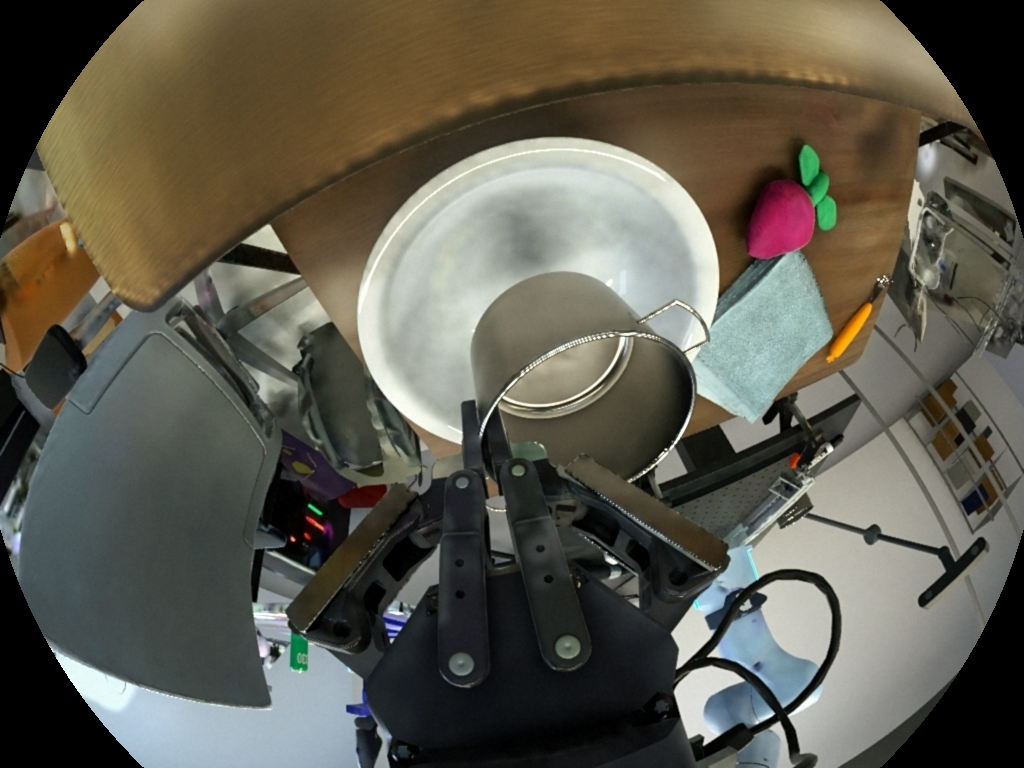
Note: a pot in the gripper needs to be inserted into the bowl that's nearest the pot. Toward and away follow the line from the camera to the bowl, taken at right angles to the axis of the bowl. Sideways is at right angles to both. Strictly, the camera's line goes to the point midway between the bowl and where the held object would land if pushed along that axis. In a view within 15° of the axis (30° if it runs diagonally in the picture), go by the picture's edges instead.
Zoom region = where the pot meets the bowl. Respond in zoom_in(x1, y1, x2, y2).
zoom_in(190, 0, 770, 580)
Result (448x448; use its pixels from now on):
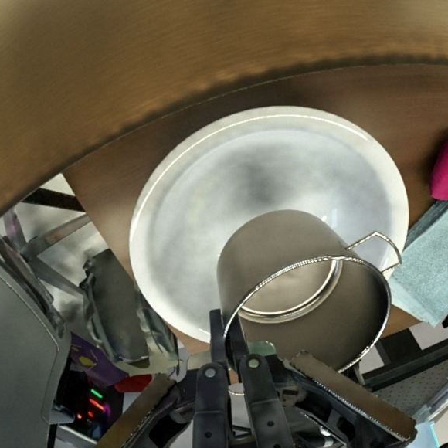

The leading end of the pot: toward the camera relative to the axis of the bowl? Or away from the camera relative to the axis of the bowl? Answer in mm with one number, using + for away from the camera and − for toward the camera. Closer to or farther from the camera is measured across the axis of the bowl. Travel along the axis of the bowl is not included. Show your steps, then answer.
Leading end at [280, 269], bowl at [281, 259]
Gap along the axis ≈ 6.4 mm
Pushed straight in, it lands at [278, 263]
Its miss has a component of 2.7 px away from the camera
Scale that way ≈ 1.08 px/mm
Offset = 2.7 / 1.08 = 2.5 mm
Answer: 2.5

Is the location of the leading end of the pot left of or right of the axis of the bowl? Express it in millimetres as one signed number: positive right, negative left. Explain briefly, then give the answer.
Leading end at [280, 269], bowl at [281, 259]
Gap along the axis ≈ 6.4 mm
Pushed straight in, it lands at [278, 263]
Its miss has a component of 4.2 px left
Scale that way ≈ 1.4 px/mm
Offset = 4.2 / 1.4 = 3.0 mm
Answer: -3.0

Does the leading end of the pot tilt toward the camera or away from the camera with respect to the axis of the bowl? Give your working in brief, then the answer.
Leading end at [280, 269]
50 mm back along its center line: [304, 316]
If it were straight, that would be at [299, 323]
The difference has a component of 4.9 px toward the camera
At about 1.07 px/mm, that's 4.9 / 1.07 = 4.6 mm
Its back end leans asin(4.6 / 50) = 5° that way, so its leading end points away from the camera
Answer: away
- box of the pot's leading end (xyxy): [216, 208, 339, 317]
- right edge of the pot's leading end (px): [338, 245]
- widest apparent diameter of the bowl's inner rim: 264 px
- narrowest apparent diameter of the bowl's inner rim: 217 px
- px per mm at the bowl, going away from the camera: 1.1
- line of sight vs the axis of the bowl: 39°
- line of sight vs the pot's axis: 36°
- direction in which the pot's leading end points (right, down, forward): [-0.18, -0.60, 0.78]
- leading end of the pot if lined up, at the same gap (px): [283, 265]
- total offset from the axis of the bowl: 3.9 mm
